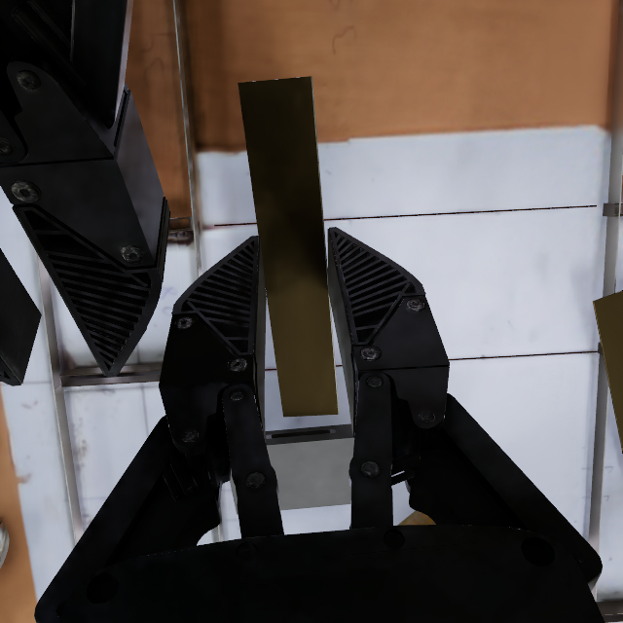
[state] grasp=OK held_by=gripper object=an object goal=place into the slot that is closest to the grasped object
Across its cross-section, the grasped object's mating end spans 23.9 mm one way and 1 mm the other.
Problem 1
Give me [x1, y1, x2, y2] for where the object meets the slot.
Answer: [150, 210, 420, 480]
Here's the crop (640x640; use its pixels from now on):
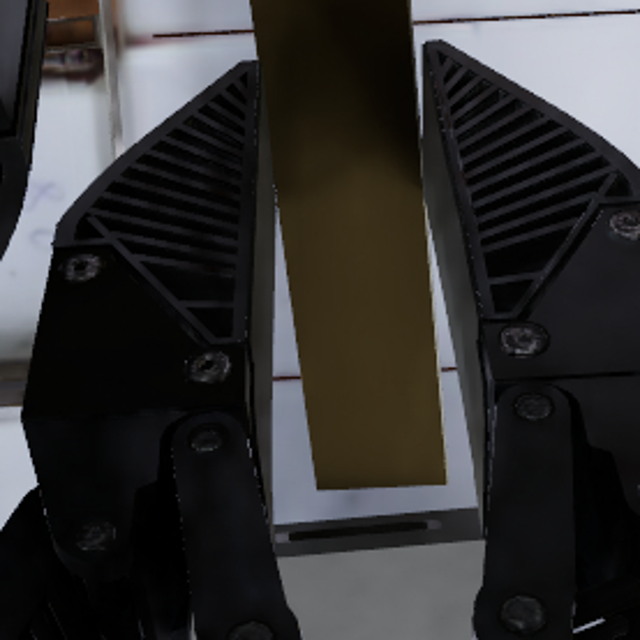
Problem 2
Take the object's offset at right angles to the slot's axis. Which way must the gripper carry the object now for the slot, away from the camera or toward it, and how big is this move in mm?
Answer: Toward the camera, 6 mm.
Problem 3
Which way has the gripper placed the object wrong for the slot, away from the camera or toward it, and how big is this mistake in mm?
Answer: Away from the camera, 6 mm.
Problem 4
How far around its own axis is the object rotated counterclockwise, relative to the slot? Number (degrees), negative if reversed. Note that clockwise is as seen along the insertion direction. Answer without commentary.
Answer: -5
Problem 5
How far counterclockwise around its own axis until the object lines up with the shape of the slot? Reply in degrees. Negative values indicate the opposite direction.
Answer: +5
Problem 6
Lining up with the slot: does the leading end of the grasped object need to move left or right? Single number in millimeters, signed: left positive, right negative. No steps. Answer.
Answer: +5
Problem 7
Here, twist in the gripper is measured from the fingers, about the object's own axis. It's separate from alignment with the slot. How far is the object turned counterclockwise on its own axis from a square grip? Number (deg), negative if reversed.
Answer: -5
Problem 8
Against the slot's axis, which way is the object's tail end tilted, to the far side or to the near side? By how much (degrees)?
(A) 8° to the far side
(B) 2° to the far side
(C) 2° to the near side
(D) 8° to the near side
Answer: A
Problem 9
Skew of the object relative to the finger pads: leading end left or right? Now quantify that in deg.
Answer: right, 2°
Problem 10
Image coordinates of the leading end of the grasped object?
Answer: (382, 486)
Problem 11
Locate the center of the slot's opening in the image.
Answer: (358, 530)
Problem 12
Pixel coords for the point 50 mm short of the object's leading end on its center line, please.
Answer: (356, 239)
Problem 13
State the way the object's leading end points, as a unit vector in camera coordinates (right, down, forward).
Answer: [0.09, 0.88, 0.46]
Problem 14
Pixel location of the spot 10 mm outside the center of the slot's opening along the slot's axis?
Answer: (354, 490)
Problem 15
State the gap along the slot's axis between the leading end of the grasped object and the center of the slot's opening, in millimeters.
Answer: 4 mm
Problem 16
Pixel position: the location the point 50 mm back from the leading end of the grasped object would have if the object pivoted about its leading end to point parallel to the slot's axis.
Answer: (365, 260)
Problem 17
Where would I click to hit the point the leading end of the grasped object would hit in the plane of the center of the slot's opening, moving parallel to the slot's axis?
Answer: (384, 504)
